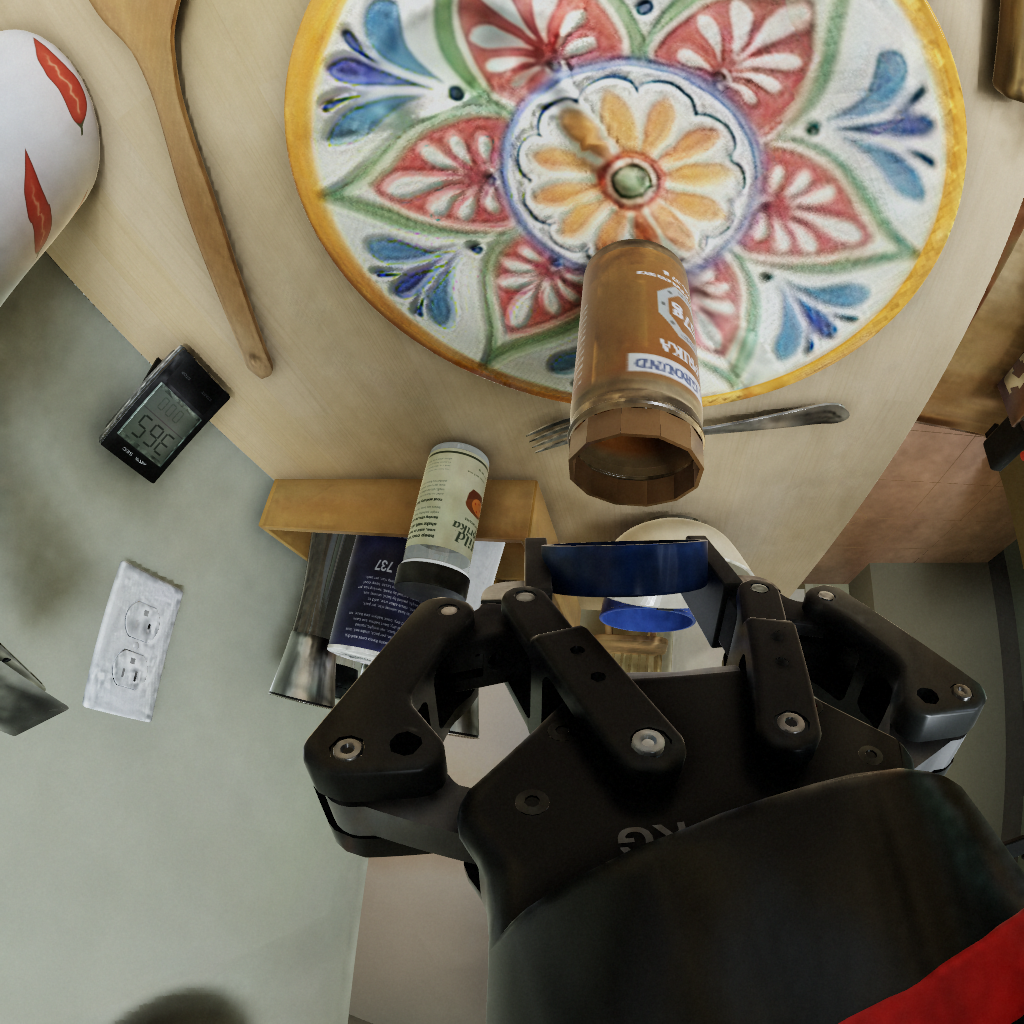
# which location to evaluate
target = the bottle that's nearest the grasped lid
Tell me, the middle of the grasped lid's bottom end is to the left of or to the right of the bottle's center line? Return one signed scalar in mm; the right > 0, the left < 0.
-2

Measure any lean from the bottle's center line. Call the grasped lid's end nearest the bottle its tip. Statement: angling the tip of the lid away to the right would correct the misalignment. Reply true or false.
true

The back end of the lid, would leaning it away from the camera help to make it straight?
No

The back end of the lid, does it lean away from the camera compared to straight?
Yes
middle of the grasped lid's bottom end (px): (624, 542)
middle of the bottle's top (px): (635, 474)
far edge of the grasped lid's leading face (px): (622, 540)
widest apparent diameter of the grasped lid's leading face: 166 px
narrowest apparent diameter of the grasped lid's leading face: 5 px
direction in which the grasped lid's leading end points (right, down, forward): [-0.03, -1.00, 0.04]
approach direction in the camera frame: [0.14, -0.89, 0.43]
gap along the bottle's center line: 24 mm
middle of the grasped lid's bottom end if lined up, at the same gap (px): (632, 542)
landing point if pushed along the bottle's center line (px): (627, 474)
